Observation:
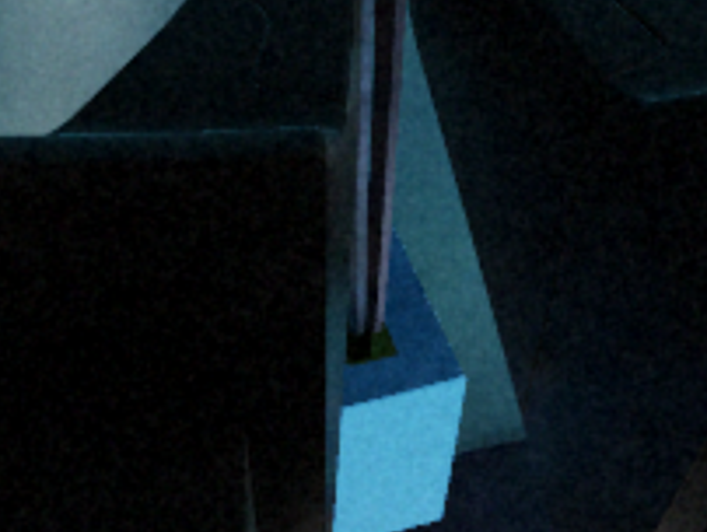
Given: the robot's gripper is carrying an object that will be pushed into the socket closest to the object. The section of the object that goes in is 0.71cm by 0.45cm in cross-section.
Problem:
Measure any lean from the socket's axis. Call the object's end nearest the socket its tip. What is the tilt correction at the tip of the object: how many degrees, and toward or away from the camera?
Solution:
5° toward the camera

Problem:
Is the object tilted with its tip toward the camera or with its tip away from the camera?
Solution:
It's tilted 5° with its tip away from the camera.

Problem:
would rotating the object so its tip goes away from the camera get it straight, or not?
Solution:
no
